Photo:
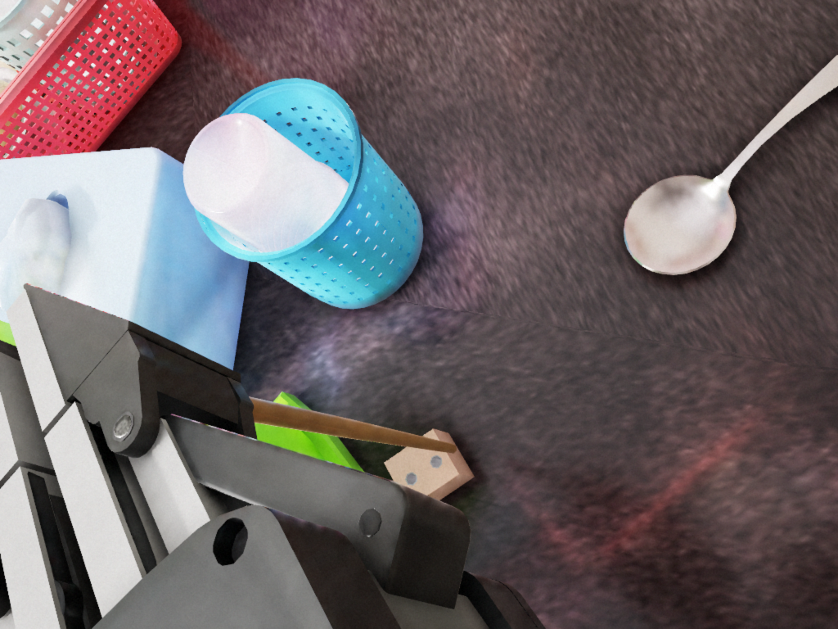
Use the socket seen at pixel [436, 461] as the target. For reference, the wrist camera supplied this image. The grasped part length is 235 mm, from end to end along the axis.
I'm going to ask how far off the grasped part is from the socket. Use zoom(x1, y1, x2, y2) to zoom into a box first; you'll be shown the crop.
zoom(390, 390, 530, 530)
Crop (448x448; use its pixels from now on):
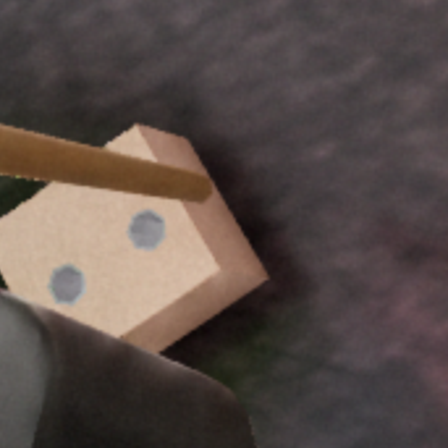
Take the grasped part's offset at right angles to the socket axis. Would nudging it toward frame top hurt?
Yes
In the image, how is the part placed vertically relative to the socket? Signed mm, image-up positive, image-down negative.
+7.6 mm
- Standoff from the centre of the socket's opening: 25.2 mm
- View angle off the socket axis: 21 degrees
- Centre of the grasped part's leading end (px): (197,188)
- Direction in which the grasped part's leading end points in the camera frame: [0.37, 0.22, 0.90]
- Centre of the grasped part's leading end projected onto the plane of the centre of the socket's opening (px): (251,202)
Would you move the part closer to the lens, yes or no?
No
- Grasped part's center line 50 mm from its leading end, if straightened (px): (68,155)
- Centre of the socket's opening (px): (146,230)
